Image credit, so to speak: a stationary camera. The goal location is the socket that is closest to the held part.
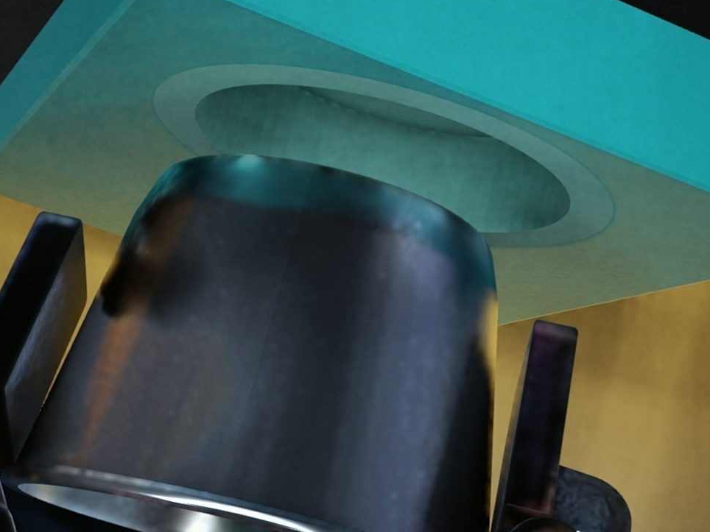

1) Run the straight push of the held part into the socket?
Not yet. Shift the held part 6.7 mm right and 7.1 mm to the far side. Then guide it straight in.
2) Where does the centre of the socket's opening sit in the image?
(381, 164)
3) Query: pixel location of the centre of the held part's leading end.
(327, 214)
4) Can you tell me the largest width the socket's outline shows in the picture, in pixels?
387 px
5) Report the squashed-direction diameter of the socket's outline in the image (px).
114 px
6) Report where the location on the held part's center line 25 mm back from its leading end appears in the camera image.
(292, 356)
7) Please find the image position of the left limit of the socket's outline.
(194, 114)
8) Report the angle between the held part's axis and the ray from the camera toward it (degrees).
74°
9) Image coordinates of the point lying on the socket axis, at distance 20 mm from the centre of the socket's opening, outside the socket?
(352, 272)
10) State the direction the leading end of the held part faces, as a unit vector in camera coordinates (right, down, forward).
[0.22, -0.94, 0.26]
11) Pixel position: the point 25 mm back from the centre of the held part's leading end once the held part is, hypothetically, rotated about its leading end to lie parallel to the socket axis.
(289, 356)
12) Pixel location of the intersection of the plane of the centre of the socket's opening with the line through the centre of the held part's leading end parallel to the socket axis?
(346, 142)
